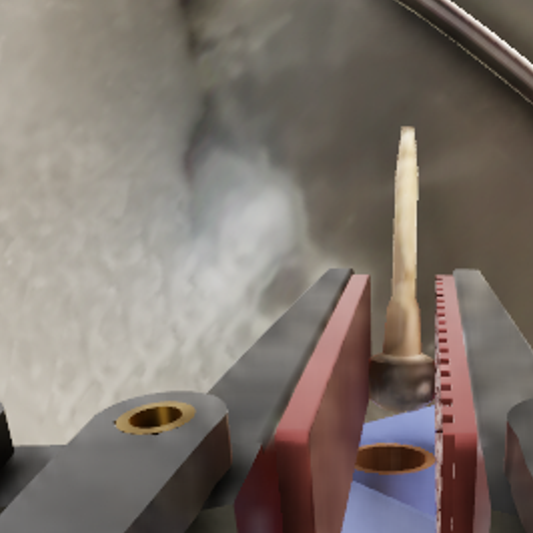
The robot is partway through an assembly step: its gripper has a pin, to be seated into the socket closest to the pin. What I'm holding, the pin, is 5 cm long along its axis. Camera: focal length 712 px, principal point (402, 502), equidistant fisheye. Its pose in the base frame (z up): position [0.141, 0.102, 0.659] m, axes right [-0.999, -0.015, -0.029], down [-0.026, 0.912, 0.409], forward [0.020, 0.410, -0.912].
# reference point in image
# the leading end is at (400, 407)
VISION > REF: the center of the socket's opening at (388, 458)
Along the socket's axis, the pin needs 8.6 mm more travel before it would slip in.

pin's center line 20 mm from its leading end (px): (403, 297)
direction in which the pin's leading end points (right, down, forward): [-0.03, 0.92, 0.40]
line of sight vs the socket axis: 69°
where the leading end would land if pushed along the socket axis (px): (400, 453)
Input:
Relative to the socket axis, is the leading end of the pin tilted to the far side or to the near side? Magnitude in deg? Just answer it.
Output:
0°
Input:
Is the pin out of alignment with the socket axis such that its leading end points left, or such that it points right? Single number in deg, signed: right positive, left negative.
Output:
-1
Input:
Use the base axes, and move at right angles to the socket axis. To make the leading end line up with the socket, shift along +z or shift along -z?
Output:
+z
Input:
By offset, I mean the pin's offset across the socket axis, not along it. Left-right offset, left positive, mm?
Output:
-2 mm
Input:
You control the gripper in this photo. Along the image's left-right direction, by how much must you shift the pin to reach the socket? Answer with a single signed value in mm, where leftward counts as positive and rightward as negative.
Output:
+2 mm
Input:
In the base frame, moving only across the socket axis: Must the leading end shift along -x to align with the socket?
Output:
no
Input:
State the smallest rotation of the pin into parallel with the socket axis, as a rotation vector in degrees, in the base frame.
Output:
[-1, 0, 1]
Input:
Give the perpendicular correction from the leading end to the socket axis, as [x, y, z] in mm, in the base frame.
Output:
[1.9, 0.0, 2.8]
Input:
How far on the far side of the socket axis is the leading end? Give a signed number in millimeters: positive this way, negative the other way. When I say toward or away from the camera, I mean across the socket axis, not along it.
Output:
3
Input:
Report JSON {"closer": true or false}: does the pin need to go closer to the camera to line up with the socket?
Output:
{"closer": true}
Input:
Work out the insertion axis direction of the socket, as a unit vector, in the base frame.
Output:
[0.00, 1.00, 0.00]
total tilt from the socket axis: 1°
